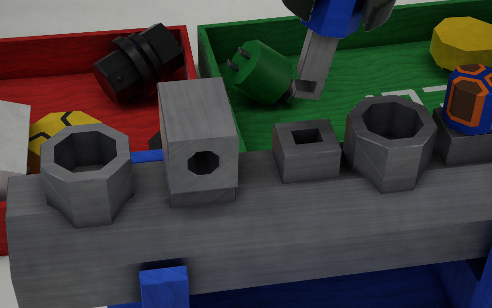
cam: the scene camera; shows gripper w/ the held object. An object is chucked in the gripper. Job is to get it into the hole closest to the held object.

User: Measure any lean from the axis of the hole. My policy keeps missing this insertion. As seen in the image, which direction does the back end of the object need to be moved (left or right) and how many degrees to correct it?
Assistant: Left, 10 degrees
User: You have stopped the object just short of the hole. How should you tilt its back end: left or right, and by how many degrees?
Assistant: Left, 10°
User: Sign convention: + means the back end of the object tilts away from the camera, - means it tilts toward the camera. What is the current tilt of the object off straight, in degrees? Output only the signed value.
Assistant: -3
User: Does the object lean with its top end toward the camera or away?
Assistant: toward
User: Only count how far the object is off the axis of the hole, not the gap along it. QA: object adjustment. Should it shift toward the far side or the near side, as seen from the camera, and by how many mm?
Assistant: Near side, 3.0 mm
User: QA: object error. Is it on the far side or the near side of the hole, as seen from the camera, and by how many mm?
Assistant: Far side, 3.0 mm
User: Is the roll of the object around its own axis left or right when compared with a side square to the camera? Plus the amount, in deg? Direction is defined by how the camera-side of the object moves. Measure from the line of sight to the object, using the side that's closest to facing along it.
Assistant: 17° right
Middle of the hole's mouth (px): x=307, y=136
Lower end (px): x=305, y=92
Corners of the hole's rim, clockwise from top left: x=290, y=130, x=318, y=128, x=323, y=141, x=295, y=144
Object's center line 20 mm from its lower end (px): x=322, y=38
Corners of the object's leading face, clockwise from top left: x=291, y=84, x=317, y=87, x=319, y=100, x=293, y=97
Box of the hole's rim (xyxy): [290, 128, 323, 144]
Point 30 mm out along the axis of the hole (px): x=314, y=54
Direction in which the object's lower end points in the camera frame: [-0.18, 0.70, 0.69]
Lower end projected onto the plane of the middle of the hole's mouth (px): x=302, y=129
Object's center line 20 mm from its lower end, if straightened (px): x=310, y=35
